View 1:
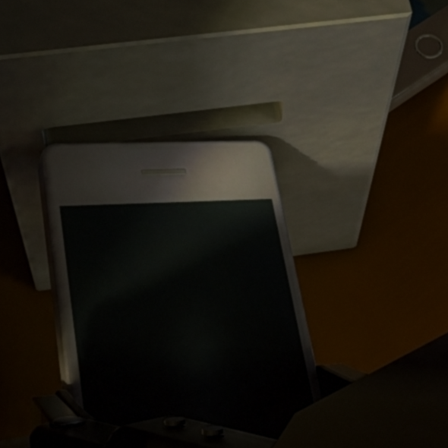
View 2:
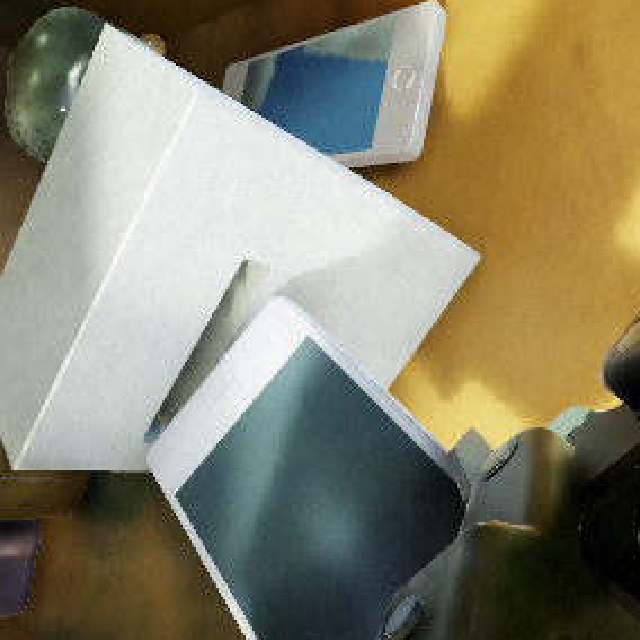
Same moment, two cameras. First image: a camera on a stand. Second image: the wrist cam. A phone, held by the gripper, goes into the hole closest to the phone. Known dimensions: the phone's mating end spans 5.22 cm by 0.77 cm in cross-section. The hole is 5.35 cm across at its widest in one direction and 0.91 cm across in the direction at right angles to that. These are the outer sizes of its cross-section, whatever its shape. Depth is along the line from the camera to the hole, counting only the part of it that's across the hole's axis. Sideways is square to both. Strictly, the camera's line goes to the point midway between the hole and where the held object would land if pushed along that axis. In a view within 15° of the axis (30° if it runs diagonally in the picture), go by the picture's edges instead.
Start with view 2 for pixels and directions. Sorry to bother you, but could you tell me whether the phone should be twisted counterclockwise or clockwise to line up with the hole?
Counterclockwise
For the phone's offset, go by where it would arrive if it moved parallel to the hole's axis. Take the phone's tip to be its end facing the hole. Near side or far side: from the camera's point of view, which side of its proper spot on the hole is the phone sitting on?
Far side
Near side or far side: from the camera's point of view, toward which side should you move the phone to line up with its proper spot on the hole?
Near side
